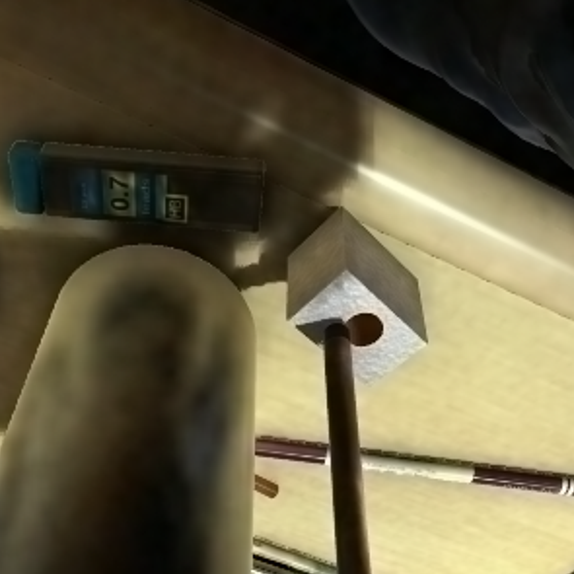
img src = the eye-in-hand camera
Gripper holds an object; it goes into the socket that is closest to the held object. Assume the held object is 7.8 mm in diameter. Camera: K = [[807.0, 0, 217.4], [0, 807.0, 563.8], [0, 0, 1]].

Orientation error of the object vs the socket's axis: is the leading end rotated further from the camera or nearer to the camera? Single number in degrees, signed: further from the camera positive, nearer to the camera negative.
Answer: -4

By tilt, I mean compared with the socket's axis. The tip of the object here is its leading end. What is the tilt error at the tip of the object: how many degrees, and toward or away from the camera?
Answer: 4° toward the camera

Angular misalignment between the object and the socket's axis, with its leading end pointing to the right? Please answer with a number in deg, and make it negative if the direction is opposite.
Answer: -1
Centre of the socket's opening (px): (363, 330)
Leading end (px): (336, 331)
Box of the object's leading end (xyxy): [322, 320, 349, 342]
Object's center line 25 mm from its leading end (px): (340, 390)
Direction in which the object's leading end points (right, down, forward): [0.04, -0.82, 0.57]
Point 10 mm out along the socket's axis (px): (365, 350)
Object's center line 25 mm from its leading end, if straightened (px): (338, 385)
